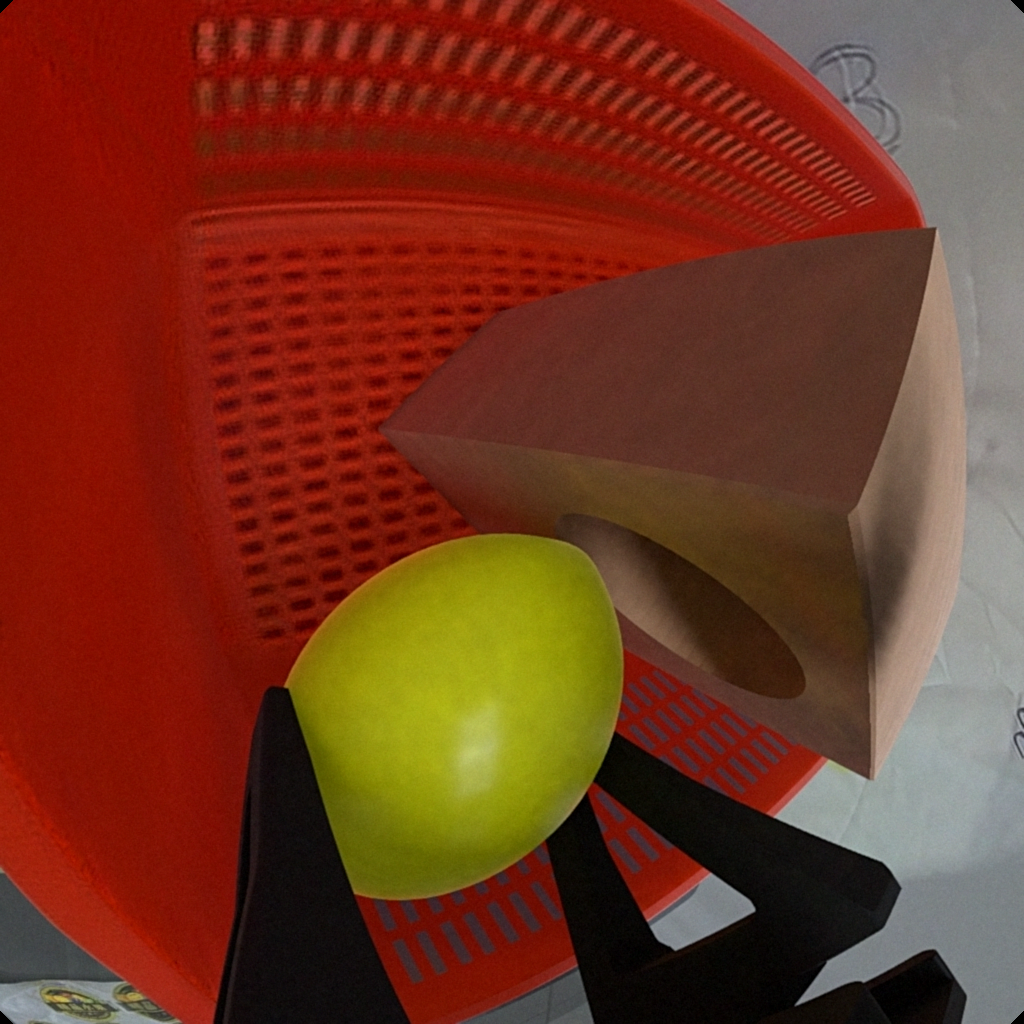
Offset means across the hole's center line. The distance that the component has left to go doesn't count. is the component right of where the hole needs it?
no
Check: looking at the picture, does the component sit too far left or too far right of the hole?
Too far left
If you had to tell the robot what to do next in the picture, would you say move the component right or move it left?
I'd say move it right.
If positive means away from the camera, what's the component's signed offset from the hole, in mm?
-6 mm
